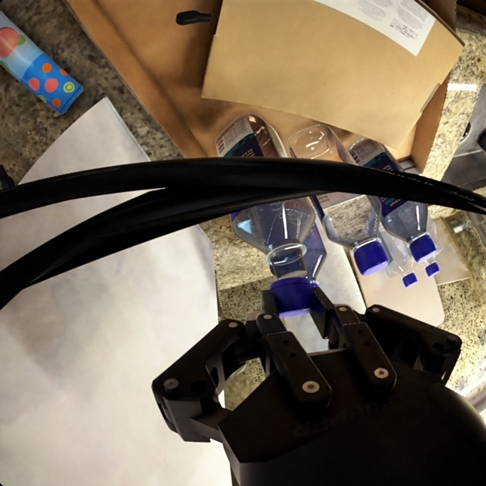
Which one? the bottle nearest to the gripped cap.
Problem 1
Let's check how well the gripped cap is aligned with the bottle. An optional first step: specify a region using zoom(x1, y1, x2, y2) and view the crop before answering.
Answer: zoom(230, 250, 330, 350)
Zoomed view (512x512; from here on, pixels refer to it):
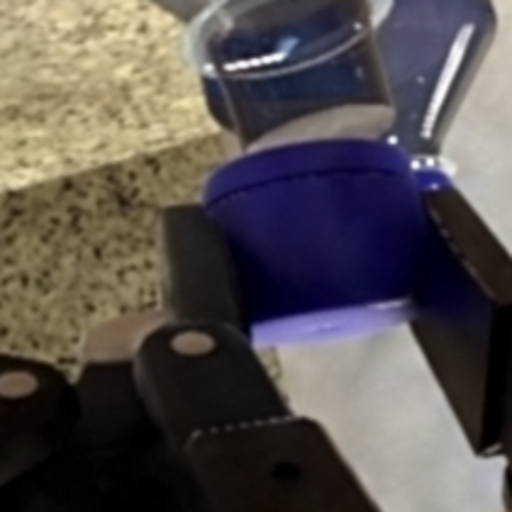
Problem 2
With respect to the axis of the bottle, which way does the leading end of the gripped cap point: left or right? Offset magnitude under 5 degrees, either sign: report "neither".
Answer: right
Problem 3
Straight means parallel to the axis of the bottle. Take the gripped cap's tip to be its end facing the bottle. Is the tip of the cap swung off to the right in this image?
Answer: Yes.
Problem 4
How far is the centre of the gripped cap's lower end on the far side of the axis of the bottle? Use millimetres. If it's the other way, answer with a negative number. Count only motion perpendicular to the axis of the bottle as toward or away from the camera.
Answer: -6.2
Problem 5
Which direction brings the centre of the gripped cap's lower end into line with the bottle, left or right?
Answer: right
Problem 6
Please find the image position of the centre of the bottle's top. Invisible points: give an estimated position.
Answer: (320, 139)
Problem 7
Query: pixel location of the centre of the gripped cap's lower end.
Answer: (305, 172)
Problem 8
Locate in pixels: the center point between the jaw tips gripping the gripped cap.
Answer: (308, 258)
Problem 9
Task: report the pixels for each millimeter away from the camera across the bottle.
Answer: 2.1
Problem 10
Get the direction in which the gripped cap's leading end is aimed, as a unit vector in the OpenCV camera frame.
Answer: [-0.06, -0.88, 0.46]
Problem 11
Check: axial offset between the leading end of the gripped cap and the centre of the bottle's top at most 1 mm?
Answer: no
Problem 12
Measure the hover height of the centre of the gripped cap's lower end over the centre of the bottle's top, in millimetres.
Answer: 6.0 mm
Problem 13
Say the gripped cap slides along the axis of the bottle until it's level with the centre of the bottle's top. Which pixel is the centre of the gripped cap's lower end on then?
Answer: (293, 132)
